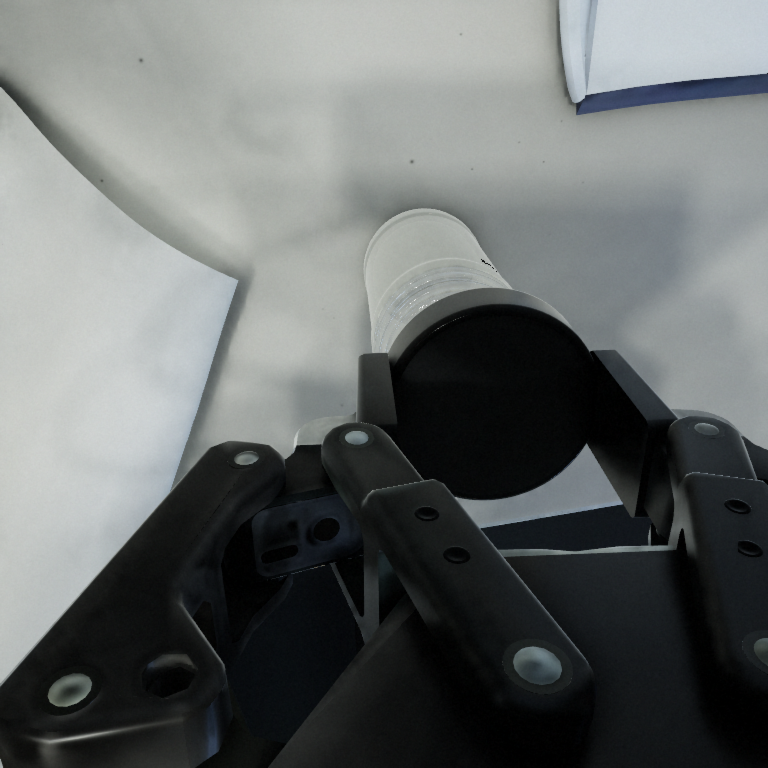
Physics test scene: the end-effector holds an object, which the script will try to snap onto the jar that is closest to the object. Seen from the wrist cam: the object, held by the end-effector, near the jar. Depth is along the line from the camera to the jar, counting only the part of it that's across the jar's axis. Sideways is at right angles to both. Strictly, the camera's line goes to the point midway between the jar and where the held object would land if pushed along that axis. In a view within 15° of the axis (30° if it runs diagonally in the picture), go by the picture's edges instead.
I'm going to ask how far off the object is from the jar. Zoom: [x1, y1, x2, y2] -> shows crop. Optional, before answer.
[250, 140, 670, 560]
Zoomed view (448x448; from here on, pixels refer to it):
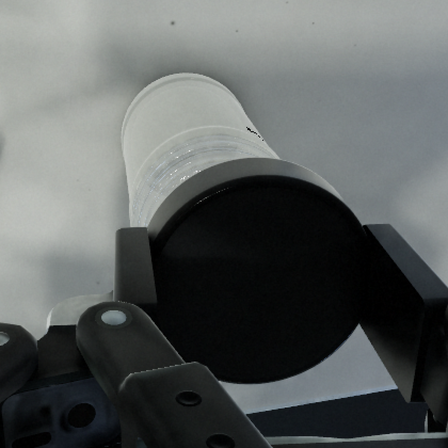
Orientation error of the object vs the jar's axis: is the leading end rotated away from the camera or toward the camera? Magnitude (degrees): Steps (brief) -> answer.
Leading end at x=248, y=262
10 mm back along its center line: x=256, y=282
If it were straight, that would be at x=257, y=282
The difference has a component of 0.5 px toward the camera
At about 4.06 px/mm, that's 0.5 / 4.06 = 0.1 mm
Its tail end leans asin(0.1 / 10) = 1° that way, so its leading end points away from the camera
=> Away, 1°
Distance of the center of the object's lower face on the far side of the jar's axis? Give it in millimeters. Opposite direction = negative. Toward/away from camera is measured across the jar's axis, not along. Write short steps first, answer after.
Leading end at x=248, y=262, jar at x=223, y=239
Gap along the axis ≈ 28.5 mm
Pushed straight on, it lands at x=228, y=215
Its miss has a component of 20.1 px toward the camera
Scale that way ≈ 3.46 px/mm
Offset = 20.1 / 3.46 = 5.8 mm
=> -5.8
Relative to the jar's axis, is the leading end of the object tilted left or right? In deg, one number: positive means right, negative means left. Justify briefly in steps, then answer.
Leading end at x=248, y=262
10 mm back along its center line: x=256, y=282
If it were straight, that would be at x=257, y=282
The difference has a component of 0.4 px left
At about 4.68 px/mm, that's 0.4 / 4.68 = 0.1 mm
Its tail end leans asin(0.1 / 10) = 1° that way, so its leading end points right
=> 1
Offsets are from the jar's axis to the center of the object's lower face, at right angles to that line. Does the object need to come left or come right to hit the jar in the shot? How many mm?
Left, 3.5 mm
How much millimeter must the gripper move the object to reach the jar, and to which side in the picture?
3.5 mm to the left
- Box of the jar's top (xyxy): [142, 161, 304, 310]
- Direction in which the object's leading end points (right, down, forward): [-0.05, -0.42, 0.91]
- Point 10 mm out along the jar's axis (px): x=229, y=255
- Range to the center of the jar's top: 20.3 cm
